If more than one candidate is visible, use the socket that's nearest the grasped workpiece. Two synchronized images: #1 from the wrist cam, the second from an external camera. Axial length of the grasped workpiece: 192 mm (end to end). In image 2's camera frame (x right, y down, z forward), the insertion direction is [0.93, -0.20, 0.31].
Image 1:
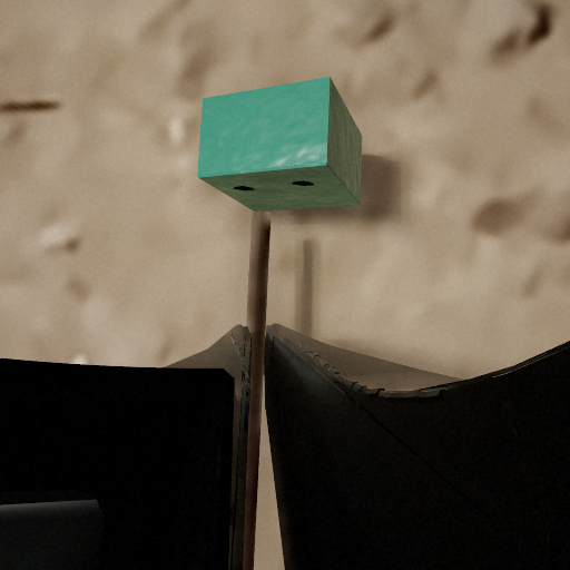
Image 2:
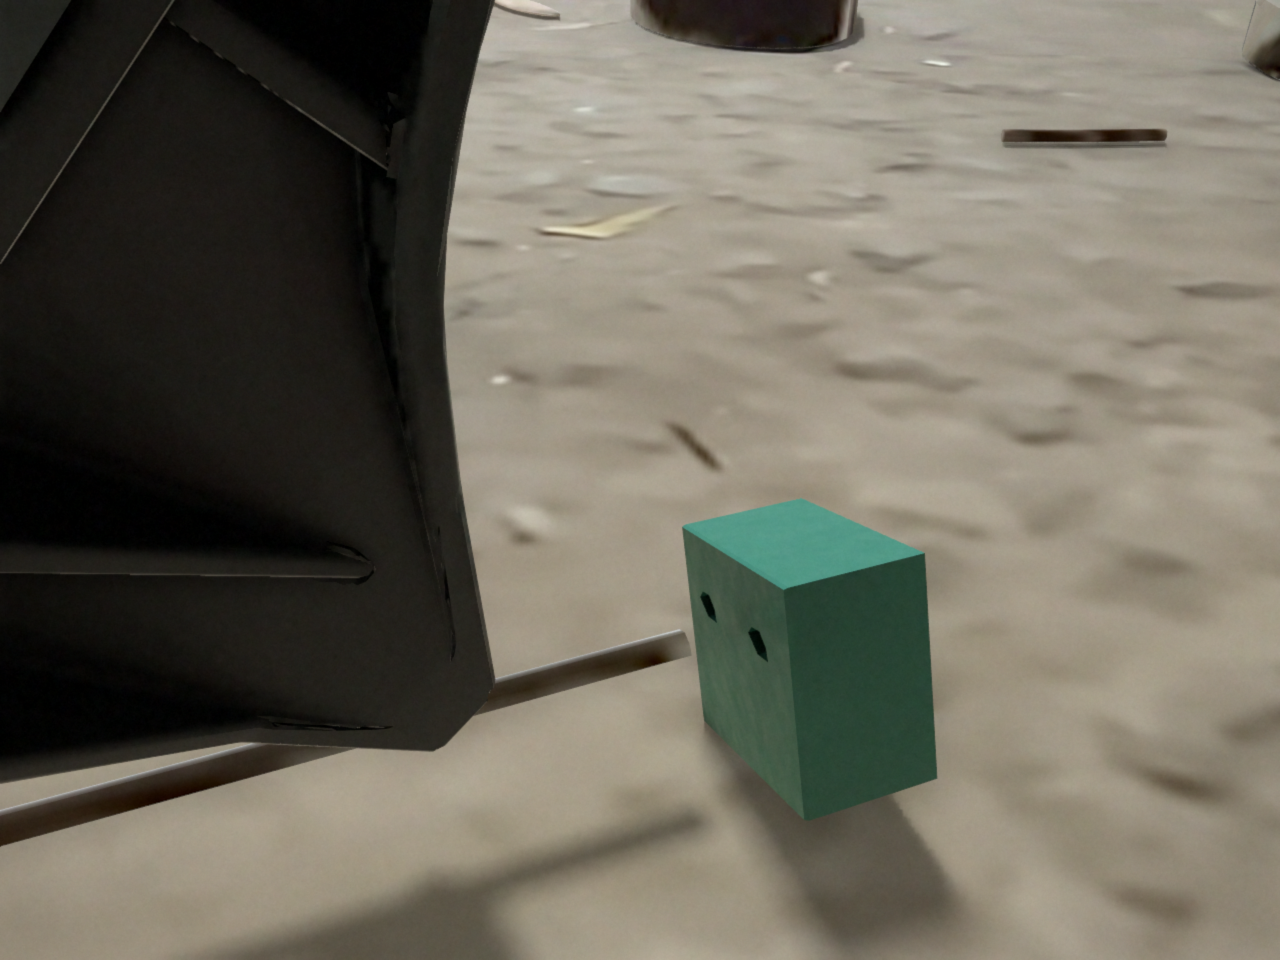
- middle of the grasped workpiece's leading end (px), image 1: (262, 212)
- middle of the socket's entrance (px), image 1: (242, 188)
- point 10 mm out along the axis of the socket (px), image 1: (240, 228)
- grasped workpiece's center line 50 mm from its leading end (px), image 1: (250, 419)
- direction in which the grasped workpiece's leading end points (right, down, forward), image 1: [0.05, -0.99, 0.10]
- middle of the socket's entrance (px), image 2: (707, 605)
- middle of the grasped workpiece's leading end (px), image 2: (685, 642)
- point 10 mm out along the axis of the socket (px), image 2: (640, 621)
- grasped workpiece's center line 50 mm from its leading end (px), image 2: (304, 744)
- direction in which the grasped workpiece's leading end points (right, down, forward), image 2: [0.93, -0.20, 0.30]
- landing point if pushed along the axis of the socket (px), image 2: (722, 632)
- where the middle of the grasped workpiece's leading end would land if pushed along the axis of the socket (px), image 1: (263, 190)
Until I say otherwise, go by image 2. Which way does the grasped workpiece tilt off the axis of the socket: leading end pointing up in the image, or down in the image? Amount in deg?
up, 0.3°
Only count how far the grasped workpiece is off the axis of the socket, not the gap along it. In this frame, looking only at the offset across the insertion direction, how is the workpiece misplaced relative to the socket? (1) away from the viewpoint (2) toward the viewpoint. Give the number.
2
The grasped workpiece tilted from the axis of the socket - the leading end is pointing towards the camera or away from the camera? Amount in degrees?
towards, 0.6°
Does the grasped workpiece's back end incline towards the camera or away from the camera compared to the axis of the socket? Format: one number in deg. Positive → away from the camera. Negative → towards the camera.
0.6
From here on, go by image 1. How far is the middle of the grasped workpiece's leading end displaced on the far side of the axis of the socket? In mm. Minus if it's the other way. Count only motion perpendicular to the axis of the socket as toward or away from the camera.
0.3
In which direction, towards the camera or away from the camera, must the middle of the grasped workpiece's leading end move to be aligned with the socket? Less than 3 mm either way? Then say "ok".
ok
